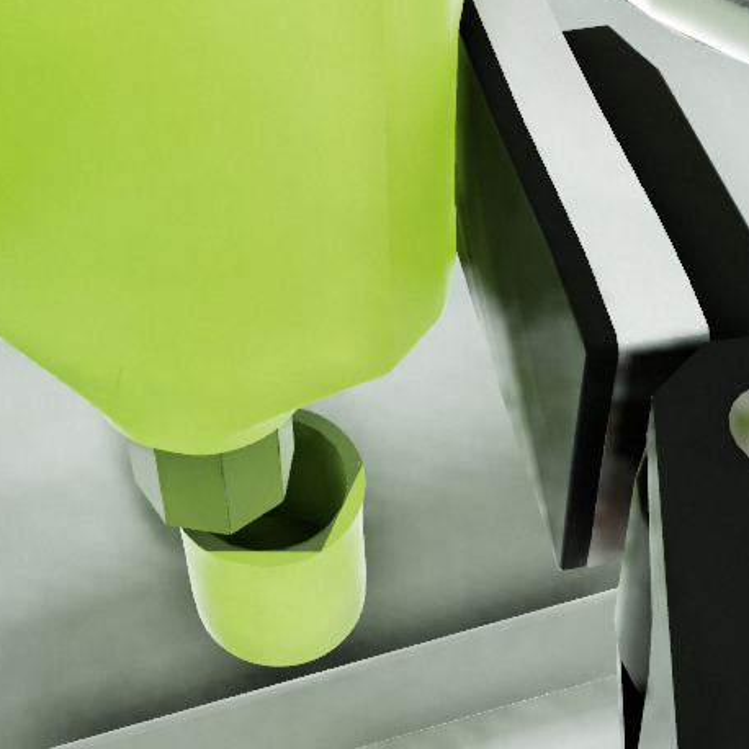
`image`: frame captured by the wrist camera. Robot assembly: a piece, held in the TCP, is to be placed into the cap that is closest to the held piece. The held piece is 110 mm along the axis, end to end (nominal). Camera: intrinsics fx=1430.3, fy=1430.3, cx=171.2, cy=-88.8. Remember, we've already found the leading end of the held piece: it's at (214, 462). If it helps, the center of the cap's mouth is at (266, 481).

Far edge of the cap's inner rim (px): (257, 417)
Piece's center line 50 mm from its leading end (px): (159, 19)
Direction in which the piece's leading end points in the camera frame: [0.10, 0.84, 0.53]
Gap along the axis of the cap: 1.3 cm
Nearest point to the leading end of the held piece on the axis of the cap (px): (254, 384)
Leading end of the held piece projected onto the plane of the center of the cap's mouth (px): (229, 560)

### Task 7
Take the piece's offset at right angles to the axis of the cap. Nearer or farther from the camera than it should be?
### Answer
nearer

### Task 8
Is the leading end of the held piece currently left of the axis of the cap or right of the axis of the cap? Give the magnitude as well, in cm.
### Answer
Left, 0.5 cm

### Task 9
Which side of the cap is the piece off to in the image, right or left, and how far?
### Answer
Left, 5 mm

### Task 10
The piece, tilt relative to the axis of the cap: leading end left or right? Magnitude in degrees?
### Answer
Left, 1°
